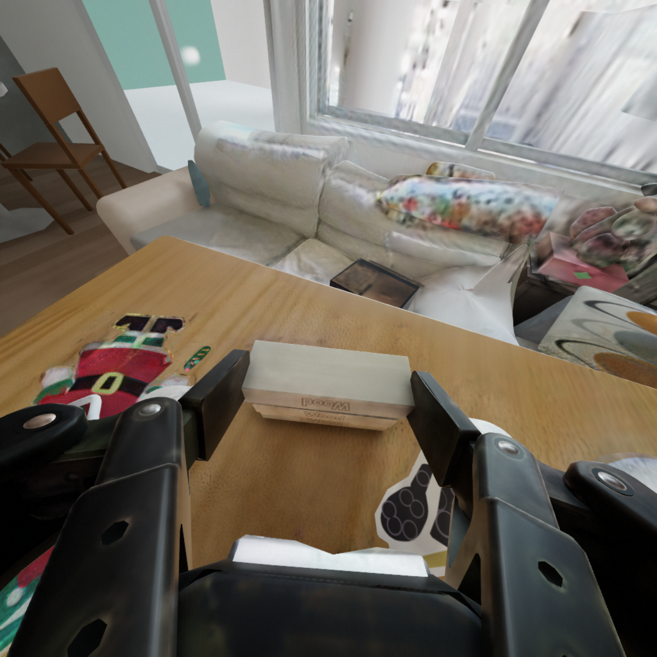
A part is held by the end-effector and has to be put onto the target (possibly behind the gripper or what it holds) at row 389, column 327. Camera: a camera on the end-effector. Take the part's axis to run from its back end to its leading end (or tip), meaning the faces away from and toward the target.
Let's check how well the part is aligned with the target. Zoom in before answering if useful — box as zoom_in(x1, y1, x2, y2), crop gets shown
zoom_in(130, 270, 440, 580)
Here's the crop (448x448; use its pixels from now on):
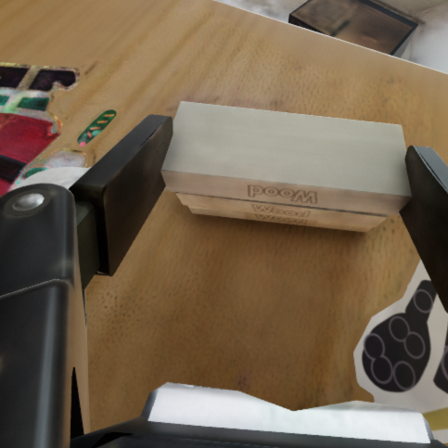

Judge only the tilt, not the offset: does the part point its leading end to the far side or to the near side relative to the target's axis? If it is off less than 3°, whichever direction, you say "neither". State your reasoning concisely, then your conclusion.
Leading end at (285, 167)
10 mm back along its center line: (287, 152)
If it were straight, that would be at (287, 154)
The difference has a component of 2.5 px to the far side
At about 2.92 px/mm, that's 2.5 / 2.92 = 0.9 mm
Its back end leans asin(0.9 / 10) = 5° that way, so its leading end points to the near side
=> Near side

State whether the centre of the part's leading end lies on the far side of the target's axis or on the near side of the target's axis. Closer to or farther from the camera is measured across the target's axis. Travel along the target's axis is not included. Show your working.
Leading end at (285, 167), target at (284, 171)
Gap along the axis ≈ 10.0 mm
Pushed straight on, it lands at (283, 177)
Its miss has a component of 6.1 px to the near side
Scale that way ≈ 2.62 px/mm
Offset = 6.1 / 2.62 = 2.3 mm
=> Near side

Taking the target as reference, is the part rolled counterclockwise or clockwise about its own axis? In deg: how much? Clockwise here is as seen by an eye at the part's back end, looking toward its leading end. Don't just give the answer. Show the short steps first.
Across its leading end, its midline runs from (176, 155) to (393, 178)
Matched to the target, that would run from (176, 154) to (393, 179)
So it's rolled about 1° counterclockwise
=> Counterclockwise, 1°
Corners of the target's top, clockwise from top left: (192, 130), (382, 152), (389, 218), (173, 193)
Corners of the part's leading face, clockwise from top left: (186, 124), (388, 146), (399, 216), (164, 191)
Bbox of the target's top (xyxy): [173, 130, 389, 218]
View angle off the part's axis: 27°
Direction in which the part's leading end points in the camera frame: [-0.08, 0.66, 0.75]
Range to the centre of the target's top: 12.4 cm
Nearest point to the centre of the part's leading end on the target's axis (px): (286, 161)
